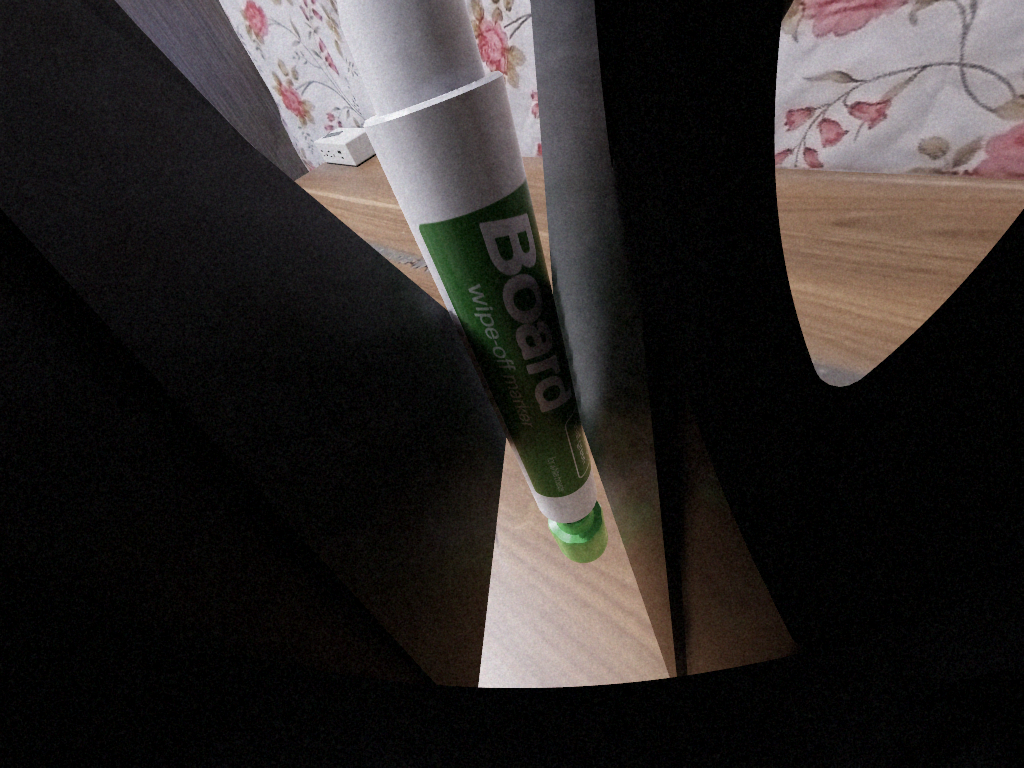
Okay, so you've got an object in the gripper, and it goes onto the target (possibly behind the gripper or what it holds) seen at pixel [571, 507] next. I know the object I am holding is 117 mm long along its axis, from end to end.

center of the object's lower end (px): [566, 494]
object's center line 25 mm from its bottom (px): [548, 440]
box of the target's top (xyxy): [553, 489, 590, 526]
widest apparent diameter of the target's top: 37 px
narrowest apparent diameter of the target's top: 36 px
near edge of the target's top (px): [578, 525]
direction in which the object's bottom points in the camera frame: [0.27, 0.71, 0.65]
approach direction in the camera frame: [0.25, 0.61, 0.75]
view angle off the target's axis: 21°
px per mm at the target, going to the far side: 3.5
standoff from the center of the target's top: 4.6 mm
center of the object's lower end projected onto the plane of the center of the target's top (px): [568, 501]
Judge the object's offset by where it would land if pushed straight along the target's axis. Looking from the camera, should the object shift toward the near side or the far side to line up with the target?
Near side
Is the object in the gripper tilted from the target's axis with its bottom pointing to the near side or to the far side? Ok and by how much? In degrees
near side, 8°
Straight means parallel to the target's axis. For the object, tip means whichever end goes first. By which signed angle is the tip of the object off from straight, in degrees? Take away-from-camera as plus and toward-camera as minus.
-8°
